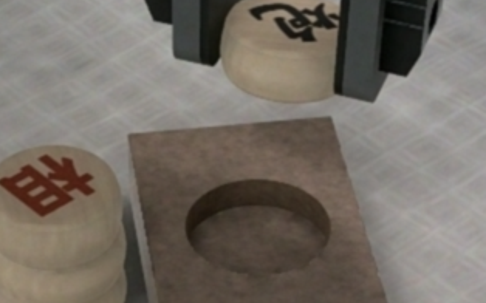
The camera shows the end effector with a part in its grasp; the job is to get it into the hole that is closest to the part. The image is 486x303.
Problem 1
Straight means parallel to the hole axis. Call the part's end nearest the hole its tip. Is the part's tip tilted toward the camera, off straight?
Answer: Yes.
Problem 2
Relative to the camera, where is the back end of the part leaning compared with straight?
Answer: Away from the camera
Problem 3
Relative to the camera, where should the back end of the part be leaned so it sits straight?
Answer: Toward the camera
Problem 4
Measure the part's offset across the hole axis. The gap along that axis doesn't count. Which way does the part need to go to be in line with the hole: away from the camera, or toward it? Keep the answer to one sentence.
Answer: It needs to go toward the camera.
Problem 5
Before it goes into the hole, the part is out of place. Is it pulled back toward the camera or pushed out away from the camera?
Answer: Pushed out
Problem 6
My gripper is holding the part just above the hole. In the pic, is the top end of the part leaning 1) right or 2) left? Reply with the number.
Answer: 1
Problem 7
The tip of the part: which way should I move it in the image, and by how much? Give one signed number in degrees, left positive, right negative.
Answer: -3°
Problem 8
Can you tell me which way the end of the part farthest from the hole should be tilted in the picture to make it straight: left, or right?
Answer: Left
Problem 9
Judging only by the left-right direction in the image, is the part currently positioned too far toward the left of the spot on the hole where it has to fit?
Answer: No
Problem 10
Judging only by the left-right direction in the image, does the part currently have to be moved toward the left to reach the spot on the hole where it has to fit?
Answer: Yes
